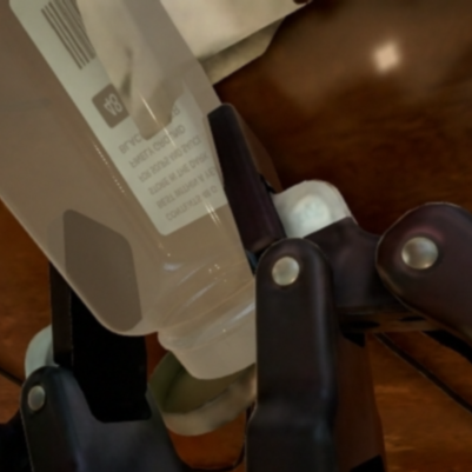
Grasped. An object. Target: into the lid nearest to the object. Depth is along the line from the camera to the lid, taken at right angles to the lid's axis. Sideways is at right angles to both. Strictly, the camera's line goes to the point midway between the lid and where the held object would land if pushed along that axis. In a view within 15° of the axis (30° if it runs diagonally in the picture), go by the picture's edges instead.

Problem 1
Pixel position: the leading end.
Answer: (243, 331)
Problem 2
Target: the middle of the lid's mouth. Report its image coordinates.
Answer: (203, 359)
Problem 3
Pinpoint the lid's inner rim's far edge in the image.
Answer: (190, 335)
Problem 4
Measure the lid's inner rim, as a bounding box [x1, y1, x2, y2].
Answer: [148, 317, 260, 411]
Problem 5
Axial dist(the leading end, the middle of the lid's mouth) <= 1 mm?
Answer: No
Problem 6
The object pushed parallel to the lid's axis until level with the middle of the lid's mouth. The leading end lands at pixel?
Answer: (263, 362)
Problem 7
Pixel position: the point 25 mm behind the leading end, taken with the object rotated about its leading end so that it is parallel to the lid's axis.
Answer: (196, 258)
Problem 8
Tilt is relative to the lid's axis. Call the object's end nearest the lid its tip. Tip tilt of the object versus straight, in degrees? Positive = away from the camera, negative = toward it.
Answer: -4.7°
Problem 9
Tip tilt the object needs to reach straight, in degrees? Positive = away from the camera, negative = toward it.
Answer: +4.7°
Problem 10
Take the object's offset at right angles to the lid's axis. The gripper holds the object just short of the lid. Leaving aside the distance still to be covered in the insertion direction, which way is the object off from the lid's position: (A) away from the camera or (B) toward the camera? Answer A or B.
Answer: B
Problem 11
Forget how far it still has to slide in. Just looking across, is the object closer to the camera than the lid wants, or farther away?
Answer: closer
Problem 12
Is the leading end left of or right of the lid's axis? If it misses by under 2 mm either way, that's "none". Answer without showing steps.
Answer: Right
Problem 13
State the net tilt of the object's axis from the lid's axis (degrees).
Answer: 4.7 degrees
